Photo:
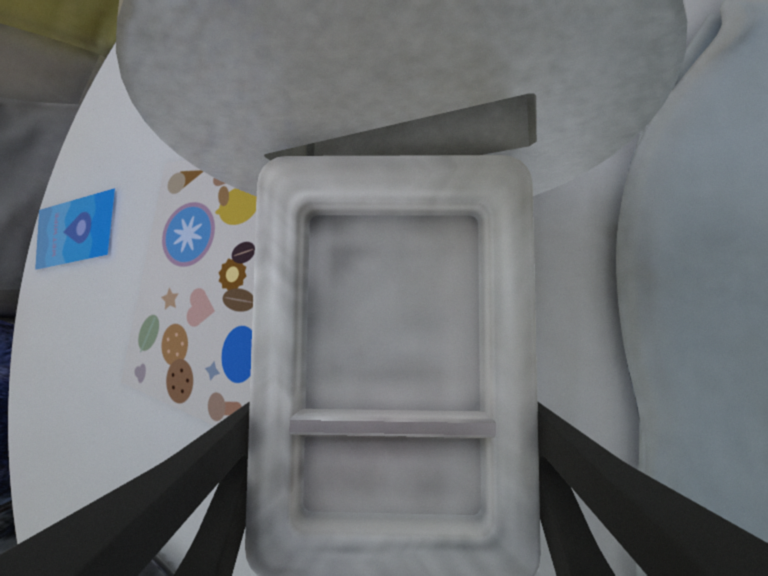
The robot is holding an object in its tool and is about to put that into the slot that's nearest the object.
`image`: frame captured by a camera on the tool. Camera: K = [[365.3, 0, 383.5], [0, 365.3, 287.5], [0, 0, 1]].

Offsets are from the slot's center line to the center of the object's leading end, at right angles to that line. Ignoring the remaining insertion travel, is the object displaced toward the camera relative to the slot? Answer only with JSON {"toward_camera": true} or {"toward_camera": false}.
{"toward_camera": false}
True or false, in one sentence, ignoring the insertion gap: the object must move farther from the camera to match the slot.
False, it must not move farther from the camera.
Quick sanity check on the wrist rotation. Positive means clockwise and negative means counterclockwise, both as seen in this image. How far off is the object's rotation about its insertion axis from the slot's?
21°
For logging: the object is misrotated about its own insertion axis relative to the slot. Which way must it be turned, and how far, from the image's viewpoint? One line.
counterclockwise 21 degrees
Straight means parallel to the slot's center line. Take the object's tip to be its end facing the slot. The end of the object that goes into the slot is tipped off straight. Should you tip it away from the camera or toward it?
away
